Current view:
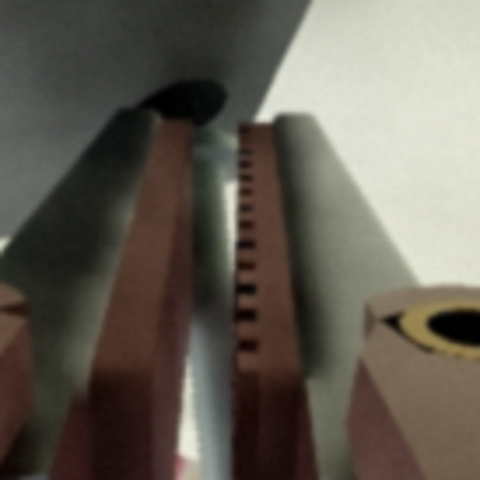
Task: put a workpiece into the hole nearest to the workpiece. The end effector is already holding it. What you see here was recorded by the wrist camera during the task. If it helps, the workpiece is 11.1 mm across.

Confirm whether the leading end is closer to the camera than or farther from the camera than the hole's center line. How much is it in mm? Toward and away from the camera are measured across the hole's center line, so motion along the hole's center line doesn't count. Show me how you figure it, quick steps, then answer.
Leading end at (191, 139), hole at (175, 113)
Gap along the axis ≈ 4.6 mm
Pushed straight in, it lands at (175, 101)
Its miss has a component of 10.6 px closer to the camera
Scale that way ≈ 4.53 px/mm
Offset = 10.6 / 4.53 = 2.3 mm
So: 2.3 mm closer
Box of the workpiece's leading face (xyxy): [142, 116, 238, 161]
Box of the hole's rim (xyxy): [122, 79, 227, 145]
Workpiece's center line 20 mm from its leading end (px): (212, 324)
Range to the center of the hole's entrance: 12.6 cm
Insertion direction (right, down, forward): [-0.36, -0.91, 0.20]
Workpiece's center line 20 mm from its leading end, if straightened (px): (261, 311)
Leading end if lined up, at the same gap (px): (190, 150)
